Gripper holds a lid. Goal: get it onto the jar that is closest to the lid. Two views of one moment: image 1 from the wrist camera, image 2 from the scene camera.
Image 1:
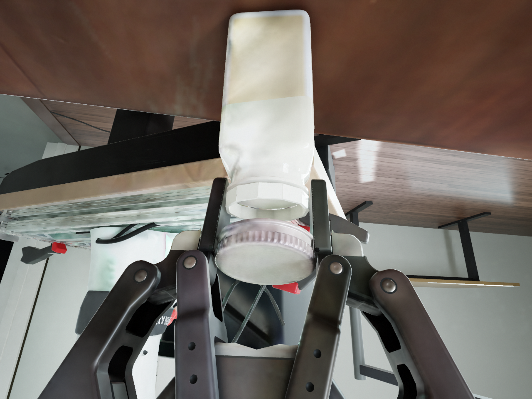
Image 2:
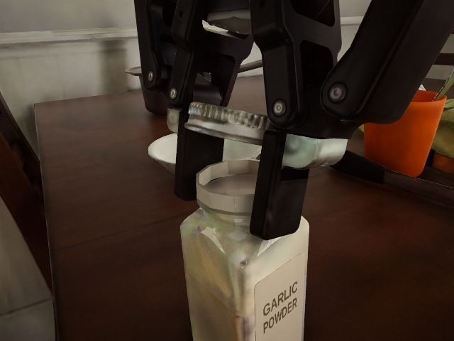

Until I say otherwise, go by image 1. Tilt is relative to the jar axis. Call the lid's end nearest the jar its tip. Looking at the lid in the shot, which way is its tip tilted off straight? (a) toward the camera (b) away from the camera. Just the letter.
b
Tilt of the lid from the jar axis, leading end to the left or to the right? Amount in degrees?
1° right
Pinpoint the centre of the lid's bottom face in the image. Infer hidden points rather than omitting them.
(265, 245)
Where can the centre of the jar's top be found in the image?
(267, 211)
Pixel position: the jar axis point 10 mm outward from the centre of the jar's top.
(266, 233)
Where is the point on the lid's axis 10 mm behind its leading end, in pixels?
(264, 266)
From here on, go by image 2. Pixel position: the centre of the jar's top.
(242, 175)
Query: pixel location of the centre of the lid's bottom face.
(240, 138)
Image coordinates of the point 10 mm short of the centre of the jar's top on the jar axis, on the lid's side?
(241, 151)
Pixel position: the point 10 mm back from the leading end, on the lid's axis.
(246, 112)
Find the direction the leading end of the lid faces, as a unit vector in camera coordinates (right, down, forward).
[-0.19, 0.97, 0.17]
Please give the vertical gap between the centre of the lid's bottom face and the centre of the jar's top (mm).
15.5
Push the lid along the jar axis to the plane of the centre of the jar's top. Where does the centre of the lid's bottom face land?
(242, 175)
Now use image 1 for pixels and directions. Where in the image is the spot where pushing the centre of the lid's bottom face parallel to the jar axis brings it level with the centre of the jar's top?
(266, 211)
